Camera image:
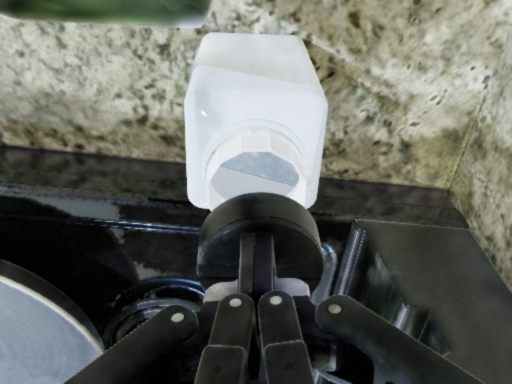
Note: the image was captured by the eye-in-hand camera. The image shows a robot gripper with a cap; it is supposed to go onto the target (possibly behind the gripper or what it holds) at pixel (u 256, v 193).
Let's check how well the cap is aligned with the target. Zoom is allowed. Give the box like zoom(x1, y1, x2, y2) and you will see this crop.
zoom(130, 110, 340, 320)
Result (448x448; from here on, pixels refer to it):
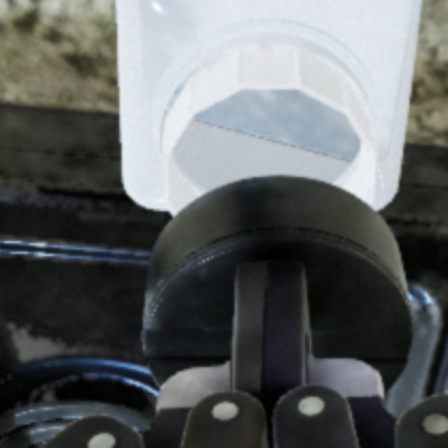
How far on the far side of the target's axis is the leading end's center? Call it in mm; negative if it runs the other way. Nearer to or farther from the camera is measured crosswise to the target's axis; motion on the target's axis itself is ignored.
14.5
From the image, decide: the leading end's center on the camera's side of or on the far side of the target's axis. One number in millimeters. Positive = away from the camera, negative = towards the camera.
14.5
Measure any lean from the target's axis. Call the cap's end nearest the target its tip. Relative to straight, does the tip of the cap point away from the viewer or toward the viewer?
toward
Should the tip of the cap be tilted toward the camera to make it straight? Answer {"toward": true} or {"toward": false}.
{"toward": false}
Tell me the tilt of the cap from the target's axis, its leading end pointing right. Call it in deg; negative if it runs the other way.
-1
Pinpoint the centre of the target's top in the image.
x=268, y=179
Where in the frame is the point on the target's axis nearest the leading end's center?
x=270, y=222
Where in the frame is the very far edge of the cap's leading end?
x=279, y=366
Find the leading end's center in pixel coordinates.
x=275, y=276
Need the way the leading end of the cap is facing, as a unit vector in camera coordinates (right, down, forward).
[-0.04, -0.58, 0.82]
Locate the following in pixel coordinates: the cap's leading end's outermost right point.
x=401, y=269
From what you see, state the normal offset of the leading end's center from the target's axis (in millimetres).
14.5 mm
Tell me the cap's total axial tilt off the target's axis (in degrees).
4 deg
